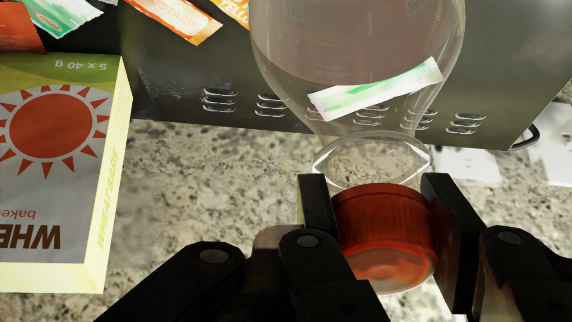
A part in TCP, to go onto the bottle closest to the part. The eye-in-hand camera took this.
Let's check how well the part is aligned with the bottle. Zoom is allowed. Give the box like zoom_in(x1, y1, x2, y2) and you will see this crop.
zoom_in(220, 60, 480, 320)
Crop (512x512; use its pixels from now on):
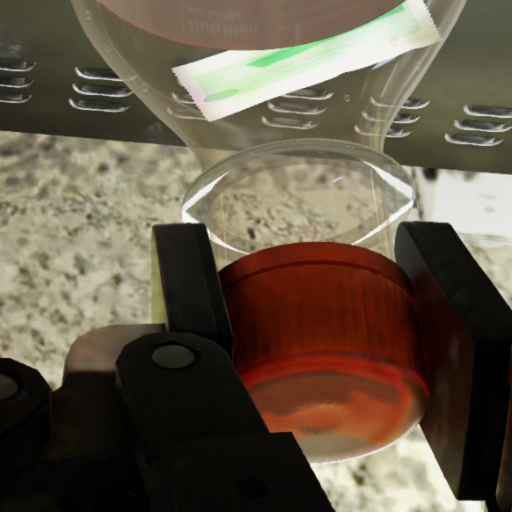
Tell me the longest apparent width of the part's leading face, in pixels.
218 px
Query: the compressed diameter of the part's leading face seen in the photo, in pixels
120 px
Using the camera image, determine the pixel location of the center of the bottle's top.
(297, 214)
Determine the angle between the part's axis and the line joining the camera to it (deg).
56.3°
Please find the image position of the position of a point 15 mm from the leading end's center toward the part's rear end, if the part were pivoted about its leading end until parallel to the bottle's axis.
(315, 410)
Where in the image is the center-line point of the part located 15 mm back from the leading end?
(315, 404)
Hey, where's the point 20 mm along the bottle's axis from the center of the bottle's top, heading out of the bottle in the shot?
(311, 341)
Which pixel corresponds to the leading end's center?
(304, 307)
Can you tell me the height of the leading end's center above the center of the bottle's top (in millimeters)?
14.8 mm
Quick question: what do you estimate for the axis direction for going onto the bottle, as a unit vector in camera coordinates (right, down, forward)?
[-0.02, -0.84, 0.54]
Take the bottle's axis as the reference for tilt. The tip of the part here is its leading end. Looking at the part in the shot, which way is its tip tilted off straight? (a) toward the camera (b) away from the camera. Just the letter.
b
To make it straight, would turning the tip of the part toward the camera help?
Yes
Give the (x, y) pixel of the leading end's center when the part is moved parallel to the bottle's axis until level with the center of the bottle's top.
(293, 214)
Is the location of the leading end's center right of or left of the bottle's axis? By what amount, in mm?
Left, 0.5 mm
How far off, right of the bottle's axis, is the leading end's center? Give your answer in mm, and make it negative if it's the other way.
-0.5
